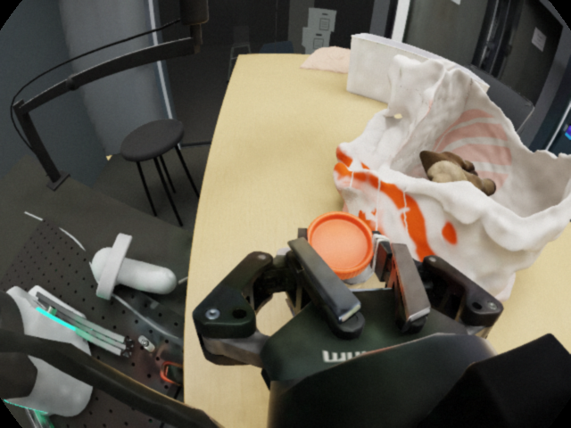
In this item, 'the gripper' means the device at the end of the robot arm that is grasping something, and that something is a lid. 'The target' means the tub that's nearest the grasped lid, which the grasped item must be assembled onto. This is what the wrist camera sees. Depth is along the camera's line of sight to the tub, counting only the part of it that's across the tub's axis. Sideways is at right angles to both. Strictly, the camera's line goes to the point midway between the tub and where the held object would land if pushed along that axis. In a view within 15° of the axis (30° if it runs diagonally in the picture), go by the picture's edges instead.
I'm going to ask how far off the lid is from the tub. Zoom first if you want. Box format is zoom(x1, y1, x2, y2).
zoom(260, 170, 410, 320)
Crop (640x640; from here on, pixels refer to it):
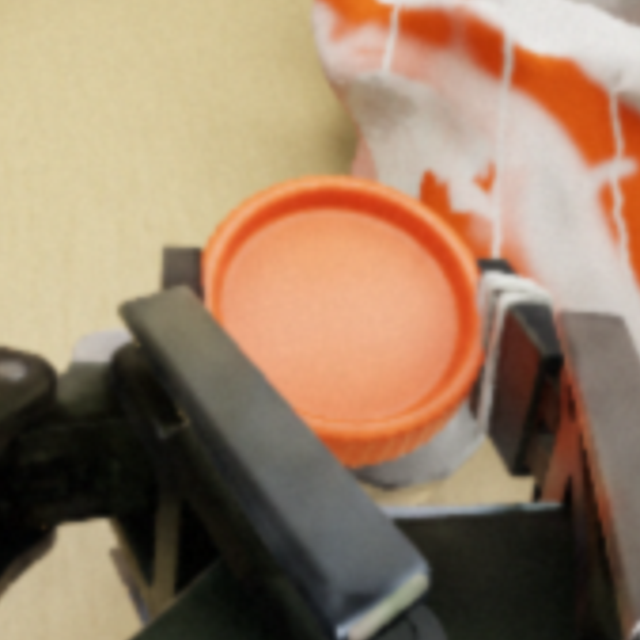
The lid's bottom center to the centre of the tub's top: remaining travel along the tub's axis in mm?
17.4 mm
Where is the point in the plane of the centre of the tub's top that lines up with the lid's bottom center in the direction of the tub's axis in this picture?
(314, 376)
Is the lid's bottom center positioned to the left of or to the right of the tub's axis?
left
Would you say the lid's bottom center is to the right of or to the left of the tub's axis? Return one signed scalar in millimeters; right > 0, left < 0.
-11.9
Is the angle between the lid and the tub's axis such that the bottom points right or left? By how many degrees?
0°
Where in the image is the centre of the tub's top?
(382, 379)
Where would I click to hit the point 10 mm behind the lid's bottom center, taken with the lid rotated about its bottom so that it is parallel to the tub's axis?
(348, 293)
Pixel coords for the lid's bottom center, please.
(335, 326)
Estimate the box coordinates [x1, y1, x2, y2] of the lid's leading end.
[186, 203, 477, 467]
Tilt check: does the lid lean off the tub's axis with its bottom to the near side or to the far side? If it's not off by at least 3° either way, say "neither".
far side
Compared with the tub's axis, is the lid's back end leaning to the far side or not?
no
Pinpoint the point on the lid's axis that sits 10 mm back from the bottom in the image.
(346, 297)
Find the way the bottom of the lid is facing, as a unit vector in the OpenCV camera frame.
[0.01, 0.59, 0.81]
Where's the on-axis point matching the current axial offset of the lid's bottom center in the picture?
(408, 330)
